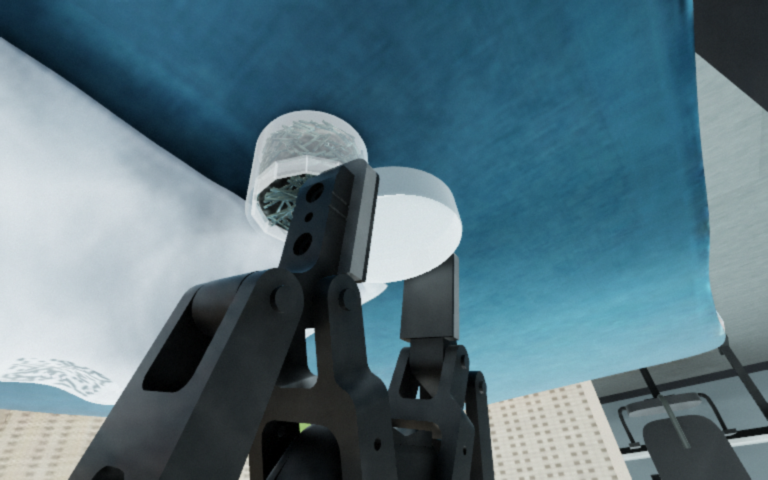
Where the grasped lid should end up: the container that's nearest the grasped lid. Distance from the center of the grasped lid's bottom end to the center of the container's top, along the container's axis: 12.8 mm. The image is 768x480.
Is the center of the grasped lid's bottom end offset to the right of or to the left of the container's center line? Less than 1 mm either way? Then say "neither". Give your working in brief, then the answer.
Leading end at [384, 220], container at [311, 213]
Gap along the axis ≈ 12.8 mm
Pushed straight on, it lands at [381, 195]
Its miss has a component of 71.4 px right
Scale that way ≈ 2.46 px/mm
Offset = 71.4 / 2.46 = 29.0 mm
So: Right
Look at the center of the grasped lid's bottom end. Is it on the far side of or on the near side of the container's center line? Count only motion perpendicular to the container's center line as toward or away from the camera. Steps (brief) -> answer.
Leading end at [384, 220], container at [311, 213]
Gap along the axis ≈ 12.8 mm
Pushed straight on, it lands at [381, 195]
Its miss has a component of 16.2 px to the near side
Scale that way ≈ 1.65 px/mm
Offset = 16.2 / 1.65 = 9.8 mm
So: Near side
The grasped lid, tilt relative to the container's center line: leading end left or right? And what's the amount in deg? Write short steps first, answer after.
Leading end at [384, 220]
10 mm back along its center line: [387, 241]
If it were straight, that would be at [387, 241]
The difference has a component of 0.7 px right
At about 2.73 px/mm, that's 0.7 / 2.73 = 0.3 mm
Its rear end leans asin(0.3 / 10) = 2° that way, so its leading end points left
So: Left, 2 degrees
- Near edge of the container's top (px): [304, 171]
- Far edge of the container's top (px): [316, 246]
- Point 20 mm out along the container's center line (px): [309, 253]
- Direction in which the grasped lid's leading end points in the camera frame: [-0.12, -0.80, 0.59]
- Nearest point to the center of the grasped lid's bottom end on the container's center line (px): [310, 238]
